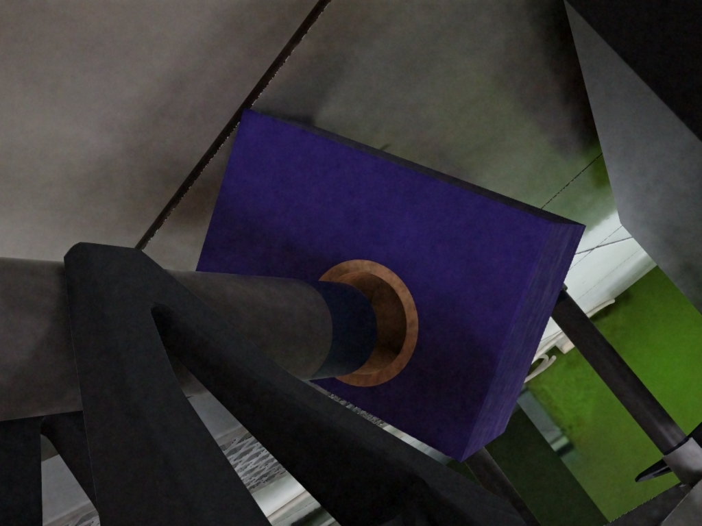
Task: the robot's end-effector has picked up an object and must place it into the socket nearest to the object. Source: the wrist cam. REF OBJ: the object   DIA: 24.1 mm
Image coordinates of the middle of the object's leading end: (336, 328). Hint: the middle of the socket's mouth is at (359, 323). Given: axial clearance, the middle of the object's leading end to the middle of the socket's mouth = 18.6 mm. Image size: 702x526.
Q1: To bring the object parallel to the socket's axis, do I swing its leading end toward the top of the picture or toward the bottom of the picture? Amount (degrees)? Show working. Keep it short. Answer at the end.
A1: Leading end at (336, 328)
50 mm back along its center line: (210, 332)
If it were straight, that would be at (215, 352)
The difference has a component of 21.1 px toward the top of the picture
At about 4.98 px/mm, that's 21.1 / 4.98 = 4.2 mm
Its back end leans asin(4.2 / 50) = 5° that way, so its leading end points toward the bottom of the picture
=> up, 5°
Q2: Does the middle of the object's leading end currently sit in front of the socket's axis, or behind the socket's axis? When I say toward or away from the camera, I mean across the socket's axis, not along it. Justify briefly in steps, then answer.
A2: Leading end at (336, 328), socket at (359, 323)
Gap along the axis ≈ 18.6 mm
Pushed straight in, it lands at (369, 322)
Its miss has a component of 9.7 px toward the viewer
Scale that way ≈ 3.19 px/mm
Offset = 9.7 / 3.19 = 3.0 mm
=> in front
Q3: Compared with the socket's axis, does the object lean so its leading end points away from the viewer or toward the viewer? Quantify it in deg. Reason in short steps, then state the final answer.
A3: If it were straight, the object would be seen about 30° from end-on
It's seen about 31° from end-on
Its back end leans 31 - 30 = 1° away from the viewer, so its leading end points toward the viewer
=> toward, 1°
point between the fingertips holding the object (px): (57, 300)
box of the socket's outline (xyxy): [315, 271, 406, 374]
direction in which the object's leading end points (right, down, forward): [0.49, 0.06, 0.87]
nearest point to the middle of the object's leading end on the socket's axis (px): (326, 329)
